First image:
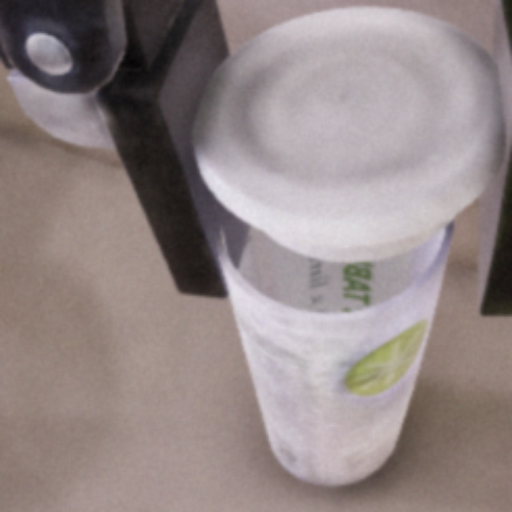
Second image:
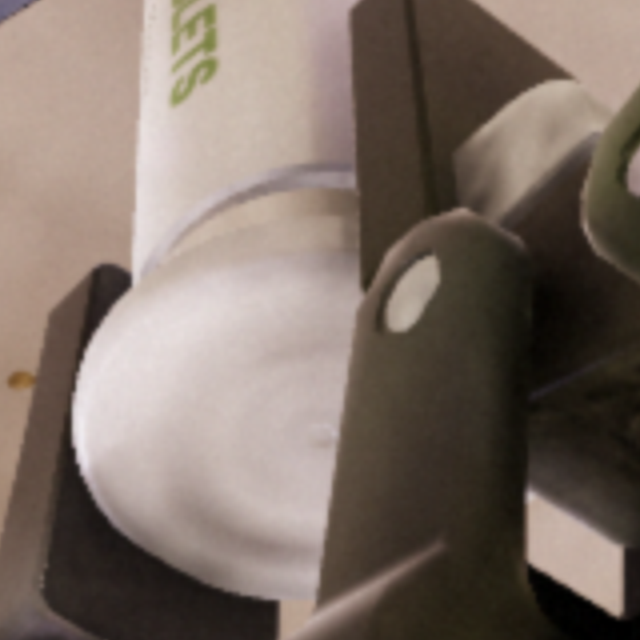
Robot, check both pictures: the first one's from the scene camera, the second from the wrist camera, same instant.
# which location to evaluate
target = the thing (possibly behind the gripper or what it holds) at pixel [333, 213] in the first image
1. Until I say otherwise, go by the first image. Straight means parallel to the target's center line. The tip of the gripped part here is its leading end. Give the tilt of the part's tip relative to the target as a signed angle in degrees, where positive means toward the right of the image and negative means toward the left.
+3°
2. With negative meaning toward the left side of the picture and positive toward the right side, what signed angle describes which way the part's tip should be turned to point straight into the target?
-3°
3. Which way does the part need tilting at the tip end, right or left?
Left
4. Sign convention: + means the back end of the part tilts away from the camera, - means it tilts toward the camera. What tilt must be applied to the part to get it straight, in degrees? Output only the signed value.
-3
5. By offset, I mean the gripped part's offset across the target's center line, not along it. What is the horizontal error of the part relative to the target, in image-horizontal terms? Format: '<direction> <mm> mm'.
right 3 mm
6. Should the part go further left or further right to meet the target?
left
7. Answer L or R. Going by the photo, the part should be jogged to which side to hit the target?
L
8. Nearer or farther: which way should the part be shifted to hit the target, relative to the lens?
Nearer
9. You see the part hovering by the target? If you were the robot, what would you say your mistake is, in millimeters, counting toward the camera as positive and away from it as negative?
-2 mm
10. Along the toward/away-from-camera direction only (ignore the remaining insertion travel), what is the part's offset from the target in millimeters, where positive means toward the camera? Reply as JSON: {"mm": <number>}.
{"mm": -2}
